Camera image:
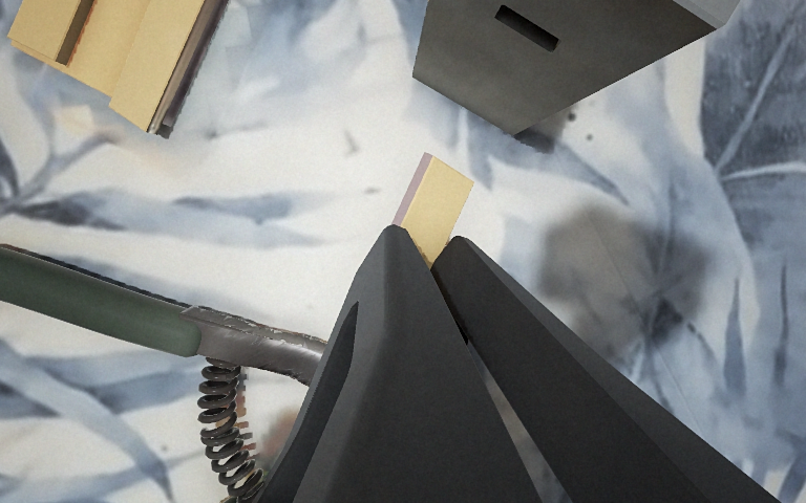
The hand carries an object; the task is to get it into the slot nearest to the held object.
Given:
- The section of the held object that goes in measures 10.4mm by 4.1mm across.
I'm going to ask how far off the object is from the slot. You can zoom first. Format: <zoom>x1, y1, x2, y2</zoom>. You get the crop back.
<zoom>280, 0, 640, 360</zoom>
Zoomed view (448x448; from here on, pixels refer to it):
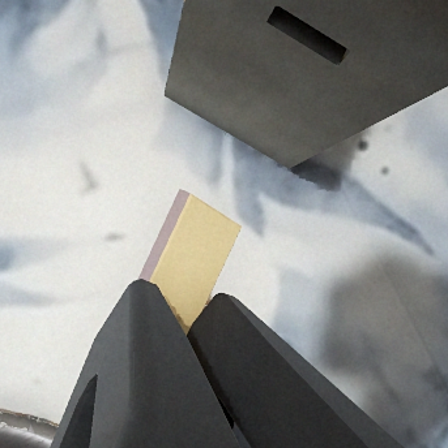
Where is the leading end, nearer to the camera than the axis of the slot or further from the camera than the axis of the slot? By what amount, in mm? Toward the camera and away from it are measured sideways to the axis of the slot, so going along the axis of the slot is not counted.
6.5 mm further
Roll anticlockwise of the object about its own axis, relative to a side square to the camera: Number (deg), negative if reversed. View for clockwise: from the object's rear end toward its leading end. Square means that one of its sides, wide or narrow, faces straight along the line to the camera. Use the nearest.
-30
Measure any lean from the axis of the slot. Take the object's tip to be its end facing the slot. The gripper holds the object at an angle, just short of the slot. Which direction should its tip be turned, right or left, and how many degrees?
Right, 4 degrees
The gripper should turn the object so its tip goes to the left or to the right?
So the tip goes to the right.
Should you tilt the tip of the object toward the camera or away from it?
away
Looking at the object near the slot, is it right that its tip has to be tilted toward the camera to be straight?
No
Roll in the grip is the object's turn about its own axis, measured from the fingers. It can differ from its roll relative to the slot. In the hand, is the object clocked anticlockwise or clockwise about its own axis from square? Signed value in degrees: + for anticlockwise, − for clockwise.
-9
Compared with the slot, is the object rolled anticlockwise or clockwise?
clockwise
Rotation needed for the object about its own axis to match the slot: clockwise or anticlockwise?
anticlockwise
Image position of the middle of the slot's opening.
[308, 36]
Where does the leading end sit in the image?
[214, 204]
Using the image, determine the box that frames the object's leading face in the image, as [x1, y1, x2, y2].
[179, 188, 248, 220]
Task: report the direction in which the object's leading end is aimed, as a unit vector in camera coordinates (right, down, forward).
[0.41, -0.89, -0.20]
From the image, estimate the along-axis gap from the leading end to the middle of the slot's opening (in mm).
22.9
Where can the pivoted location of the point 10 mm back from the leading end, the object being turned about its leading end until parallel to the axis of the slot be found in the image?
[180, 266]
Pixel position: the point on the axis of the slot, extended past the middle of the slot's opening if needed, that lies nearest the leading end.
[219, 198]
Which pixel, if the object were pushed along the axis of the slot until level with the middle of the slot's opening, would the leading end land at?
[294, 57]
